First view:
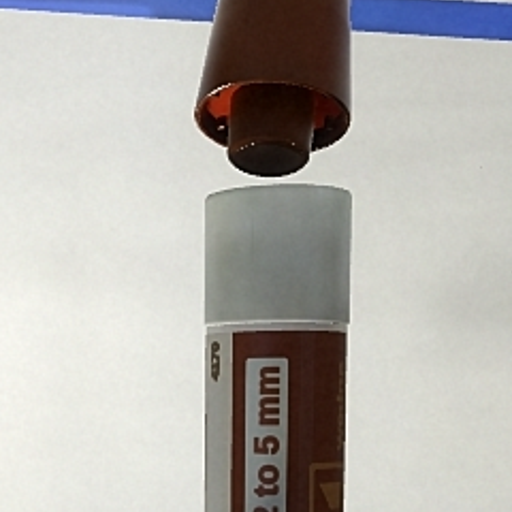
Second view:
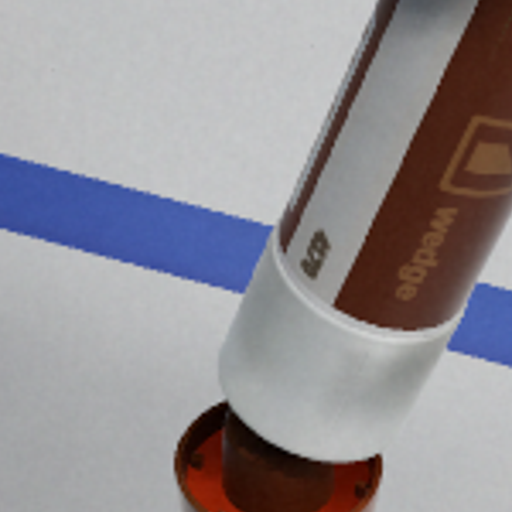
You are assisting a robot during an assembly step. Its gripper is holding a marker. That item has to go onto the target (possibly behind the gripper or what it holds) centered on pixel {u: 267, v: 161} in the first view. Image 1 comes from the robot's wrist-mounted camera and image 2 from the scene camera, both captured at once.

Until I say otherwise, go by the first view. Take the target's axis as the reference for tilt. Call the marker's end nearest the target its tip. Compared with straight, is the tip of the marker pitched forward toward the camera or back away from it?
The tip is pitched forward toward the camera.
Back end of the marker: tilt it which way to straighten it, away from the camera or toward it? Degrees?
Toward the camera, 17°
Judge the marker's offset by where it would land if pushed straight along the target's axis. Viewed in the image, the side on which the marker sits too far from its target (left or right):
Right
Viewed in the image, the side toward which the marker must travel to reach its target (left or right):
Left
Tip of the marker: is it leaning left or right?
Left.
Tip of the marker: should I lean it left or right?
Right.
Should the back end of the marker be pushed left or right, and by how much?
Left, 5°
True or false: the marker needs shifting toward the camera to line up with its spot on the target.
True
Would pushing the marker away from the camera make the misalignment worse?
Yes
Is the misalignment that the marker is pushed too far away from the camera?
Yes
